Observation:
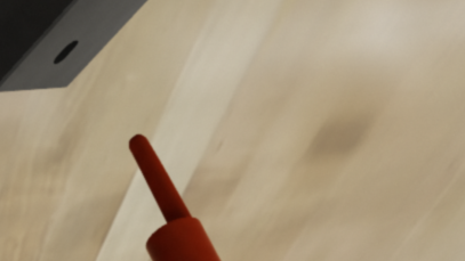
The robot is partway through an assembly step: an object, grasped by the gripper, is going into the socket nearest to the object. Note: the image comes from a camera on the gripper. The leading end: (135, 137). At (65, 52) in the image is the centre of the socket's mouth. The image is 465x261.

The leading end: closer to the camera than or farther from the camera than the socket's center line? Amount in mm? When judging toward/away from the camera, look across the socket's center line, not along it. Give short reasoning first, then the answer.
Leading end at (135, 137), socket at (65, 52)
Gap along the axis ≈ 22.0 mm
Pushed straight in, it lands at (51, 50)
Its miss has a component of 10.8 px closer to the camera
Scale that way ≈ 1.46 px/mm
Offset = 10.8 / 1.46 = 7.4 mm
=> closer, 7.4 mm
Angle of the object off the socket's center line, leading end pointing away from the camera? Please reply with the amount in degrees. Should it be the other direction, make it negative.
27
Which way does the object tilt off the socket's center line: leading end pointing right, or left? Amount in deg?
right, 13 deg
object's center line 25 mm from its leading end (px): (196, 252)
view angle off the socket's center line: 75 deg
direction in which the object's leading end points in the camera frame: [-0.38, -0.72, 0.58]
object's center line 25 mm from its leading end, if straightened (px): (234, 242)
